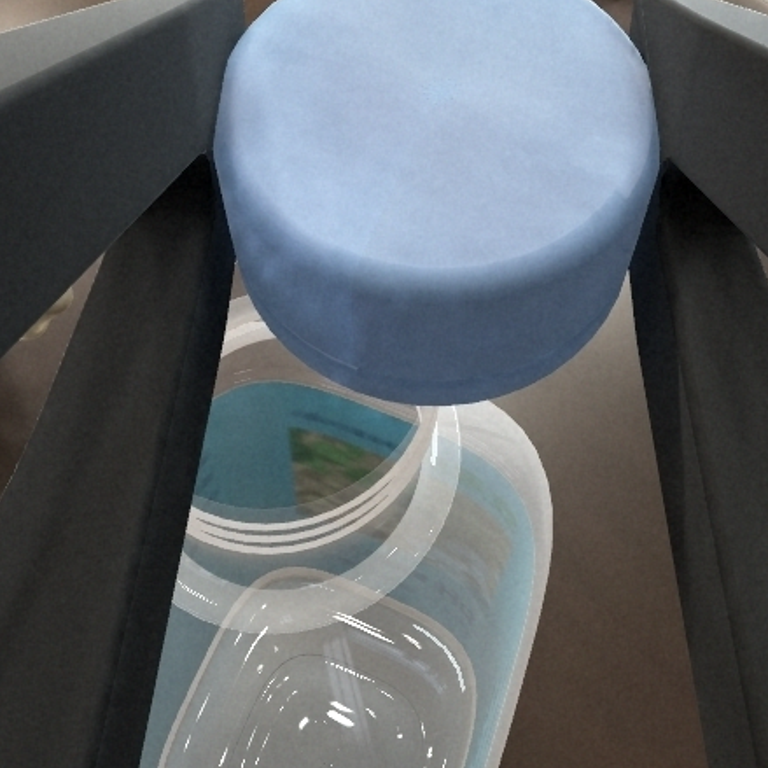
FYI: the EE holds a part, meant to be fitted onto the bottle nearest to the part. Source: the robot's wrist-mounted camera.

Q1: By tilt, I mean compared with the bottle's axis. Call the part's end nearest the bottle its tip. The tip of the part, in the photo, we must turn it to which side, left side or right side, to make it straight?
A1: left
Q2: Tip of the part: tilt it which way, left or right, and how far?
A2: 2° to the left
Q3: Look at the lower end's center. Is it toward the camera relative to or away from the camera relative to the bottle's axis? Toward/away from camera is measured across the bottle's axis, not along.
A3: Away
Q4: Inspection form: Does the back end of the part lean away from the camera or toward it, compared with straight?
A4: The back end leans 3° toward the camera.
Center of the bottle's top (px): (278, 352)
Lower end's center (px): (432, 218)
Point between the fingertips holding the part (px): (436, 54)
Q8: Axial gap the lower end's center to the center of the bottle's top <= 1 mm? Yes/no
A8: No
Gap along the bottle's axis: 10.3 mm
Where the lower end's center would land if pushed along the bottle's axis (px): (426, 289)
